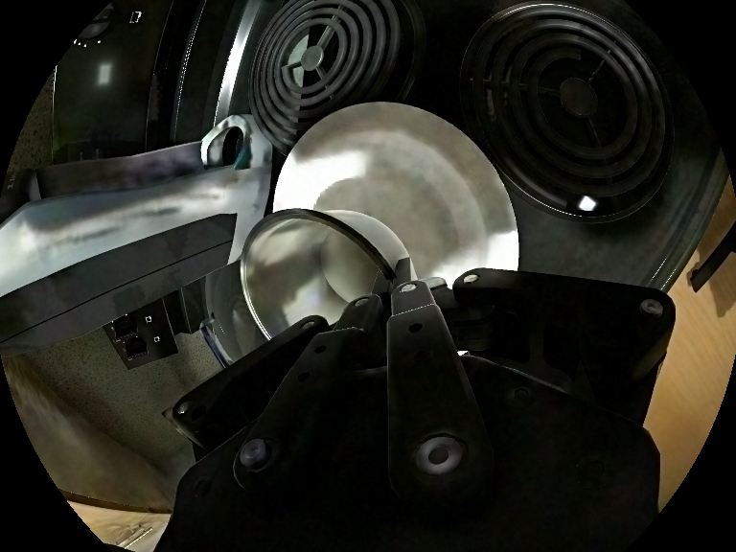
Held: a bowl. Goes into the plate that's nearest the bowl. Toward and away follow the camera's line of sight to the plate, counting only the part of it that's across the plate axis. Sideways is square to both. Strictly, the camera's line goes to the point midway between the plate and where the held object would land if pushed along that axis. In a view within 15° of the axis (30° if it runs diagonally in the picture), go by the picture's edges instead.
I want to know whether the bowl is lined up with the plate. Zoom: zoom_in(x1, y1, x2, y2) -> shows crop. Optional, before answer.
zoom_in(220, 0, 640, 420)
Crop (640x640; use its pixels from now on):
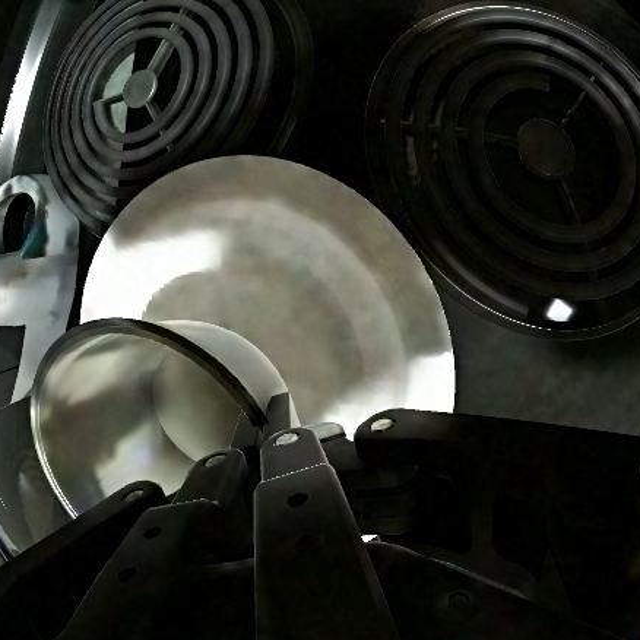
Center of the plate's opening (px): [218, 380]
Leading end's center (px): [214, 407]
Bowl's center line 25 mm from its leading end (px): [186, 432]
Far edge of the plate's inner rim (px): [121, 439]
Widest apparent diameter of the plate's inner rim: 358 px
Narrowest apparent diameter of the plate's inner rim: 303 px
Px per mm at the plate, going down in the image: 1.9
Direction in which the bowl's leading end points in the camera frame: [0.41, -0.41, 0.82]
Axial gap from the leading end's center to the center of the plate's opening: 36 mm
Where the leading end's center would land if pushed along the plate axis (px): [251, 383]
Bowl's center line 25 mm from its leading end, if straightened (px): [180, 428]

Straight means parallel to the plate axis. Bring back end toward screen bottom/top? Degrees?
Toward screen top, 6°

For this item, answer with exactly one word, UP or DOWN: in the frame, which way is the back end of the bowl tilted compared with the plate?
DOWN

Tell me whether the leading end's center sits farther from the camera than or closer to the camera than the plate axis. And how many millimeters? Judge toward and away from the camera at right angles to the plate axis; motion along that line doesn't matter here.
17 mm closer

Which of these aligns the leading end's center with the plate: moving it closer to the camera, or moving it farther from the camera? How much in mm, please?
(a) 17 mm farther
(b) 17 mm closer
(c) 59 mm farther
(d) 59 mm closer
a

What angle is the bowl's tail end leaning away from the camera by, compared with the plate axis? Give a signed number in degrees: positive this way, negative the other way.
-5

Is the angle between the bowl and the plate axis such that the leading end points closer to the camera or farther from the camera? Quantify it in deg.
5° farther
